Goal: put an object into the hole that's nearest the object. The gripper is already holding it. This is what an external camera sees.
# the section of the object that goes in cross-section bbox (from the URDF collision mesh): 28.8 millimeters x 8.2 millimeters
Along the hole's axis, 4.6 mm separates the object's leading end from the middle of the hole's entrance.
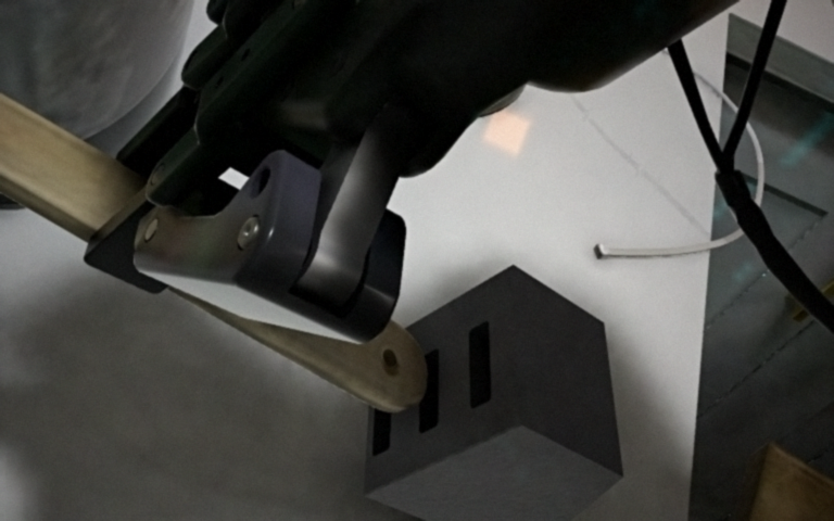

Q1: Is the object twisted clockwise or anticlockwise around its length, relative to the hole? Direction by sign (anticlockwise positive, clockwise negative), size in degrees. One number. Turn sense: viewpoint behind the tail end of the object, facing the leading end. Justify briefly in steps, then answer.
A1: Across its leading end, its midline runs from (418, 403) to (421, 365)
Matched to the hole, that would run from (419, 403) to (419, 366)
So it's rolled about 4° clockwise
Answer: -4
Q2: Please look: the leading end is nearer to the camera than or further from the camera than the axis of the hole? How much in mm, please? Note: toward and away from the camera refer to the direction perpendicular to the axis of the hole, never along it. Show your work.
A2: Leading end at (419, 384), hole at (429, 390)
Gap along the axis ≈ 4.6 mm
Pushed straight in, it lands at (429, 389)
Its miss has a component of 0.4 px nearer to the camera
Scale that way ≈ 1.79 px/mm
Offset = 0.4 / 1.79 = 0.2 mm
Answer: 0.2 mm nearer
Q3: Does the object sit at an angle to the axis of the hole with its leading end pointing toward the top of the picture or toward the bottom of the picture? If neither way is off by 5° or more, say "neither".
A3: neither
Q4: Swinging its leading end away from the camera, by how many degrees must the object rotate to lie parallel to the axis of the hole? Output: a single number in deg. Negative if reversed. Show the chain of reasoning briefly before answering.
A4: If it were straight, the object would be seen about 54° from end-on
It's seen about 51° from end-on
Its tail end leans 54 - 51 = 3° nearer to the camera, so its leading end points further from the camera
Answer: -3
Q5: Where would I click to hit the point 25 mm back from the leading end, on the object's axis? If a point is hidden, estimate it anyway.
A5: (365, 353)
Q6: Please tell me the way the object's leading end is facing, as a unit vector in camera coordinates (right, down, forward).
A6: [0.68, 0.46, 0.57]
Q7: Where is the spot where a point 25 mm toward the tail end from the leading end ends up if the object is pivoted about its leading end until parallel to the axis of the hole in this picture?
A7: (361, 355)
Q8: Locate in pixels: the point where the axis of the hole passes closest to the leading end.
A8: (418, 385)
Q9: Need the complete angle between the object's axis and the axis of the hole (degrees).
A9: 4
